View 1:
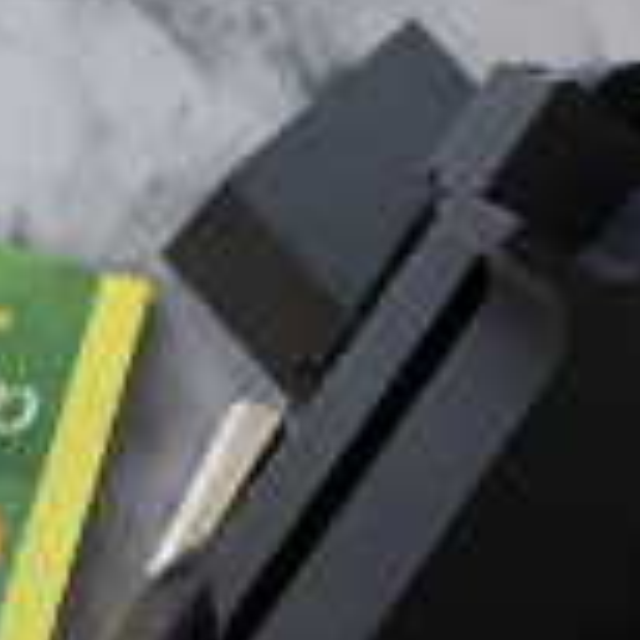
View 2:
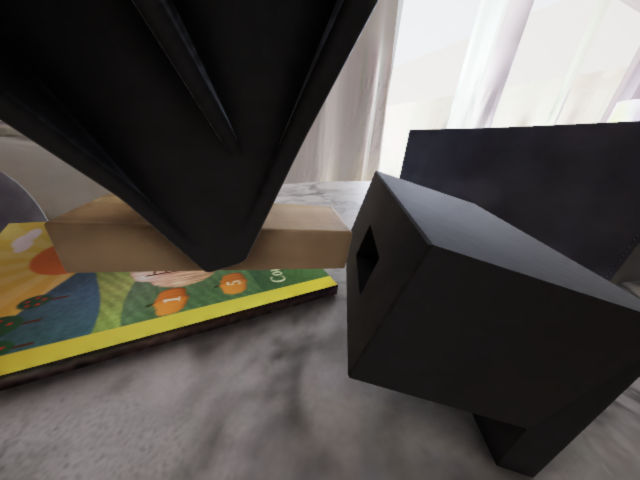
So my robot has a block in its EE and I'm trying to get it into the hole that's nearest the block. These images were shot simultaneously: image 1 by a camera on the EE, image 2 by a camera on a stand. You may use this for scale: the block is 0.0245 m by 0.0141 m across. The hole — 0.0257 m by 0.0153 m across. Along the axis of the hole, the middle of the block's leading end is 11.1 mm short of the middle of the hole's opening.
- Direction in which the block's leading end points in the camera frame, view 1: [0.45, -0.80, 0.41]
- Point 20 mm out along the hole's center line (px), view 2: (312, 239)
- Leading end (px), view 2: (338, 234)
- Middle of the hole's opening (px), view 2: (365, 256)
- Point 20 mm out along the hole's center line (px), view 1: (287, 501)
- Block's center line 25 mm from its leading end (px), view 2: (270, 233)
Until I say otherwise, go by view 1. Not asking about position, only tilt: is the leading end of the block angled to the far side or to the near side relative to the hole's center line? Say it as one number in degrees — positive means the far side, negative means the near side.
-12
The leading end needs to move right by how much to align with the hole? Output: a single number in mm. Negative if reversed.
5
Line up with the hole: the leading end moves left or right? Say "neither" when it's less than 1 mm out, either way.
Right
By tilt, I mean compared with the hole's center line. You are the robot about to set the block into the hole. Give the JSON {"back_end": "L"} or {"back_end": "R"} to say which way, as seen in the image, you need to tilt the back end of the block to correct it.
{"back_end": "L"}
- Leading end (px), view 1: (302, 436)
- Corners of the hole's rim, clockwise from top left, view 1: (295, 370), (327, 354), (429, 467), (389, 475)
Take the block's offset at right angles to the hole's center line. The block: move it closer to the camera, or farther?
Farther
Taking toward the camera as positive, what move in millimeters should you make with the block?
-3 mm
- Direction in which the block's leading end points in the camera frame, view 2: [0.97, 0.02, 0.26]
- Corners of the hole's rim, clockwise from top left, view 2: (370, 223), (379, 258), (359, 296), (356, 255)
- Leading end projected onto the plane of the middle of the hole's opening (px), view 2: (366, 243)
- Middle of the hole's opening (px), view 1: (359, 416)
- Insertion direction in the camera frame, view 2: [0.95, 0.30, 0.05]
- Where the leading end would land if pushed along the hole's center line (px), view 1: (342, 390)
